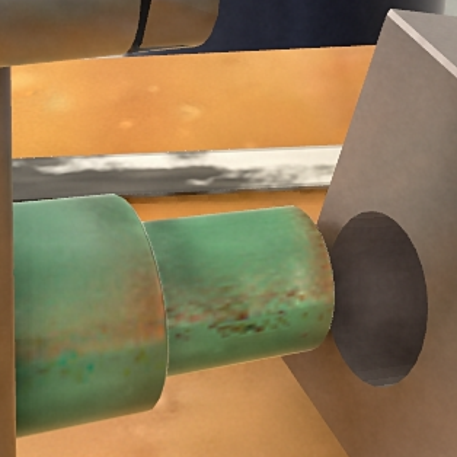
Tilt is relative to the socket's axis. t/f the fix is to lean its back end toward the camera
true
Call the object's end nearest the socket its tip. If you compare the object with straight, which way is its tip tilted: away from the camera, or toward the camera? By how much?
Toward the camera, 5 degrees
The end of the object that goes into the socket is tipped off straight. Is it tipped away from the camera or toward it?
toward
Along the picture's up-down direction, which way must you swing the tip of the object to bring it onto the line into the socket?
Downward
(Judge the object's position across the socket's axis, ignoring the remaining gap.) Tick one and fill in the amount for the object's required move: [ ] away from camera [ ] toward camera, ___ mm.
Toward camera, 9 mm
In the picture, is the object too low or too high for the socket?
It's too high in the picture.
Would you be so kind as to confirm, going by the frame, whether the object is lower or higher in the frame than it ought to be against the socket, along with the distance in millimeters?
Higher, 4 mm
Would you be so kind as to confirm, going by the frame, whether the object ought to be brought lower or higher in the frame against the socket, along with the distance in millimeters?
Lower, 4 mm
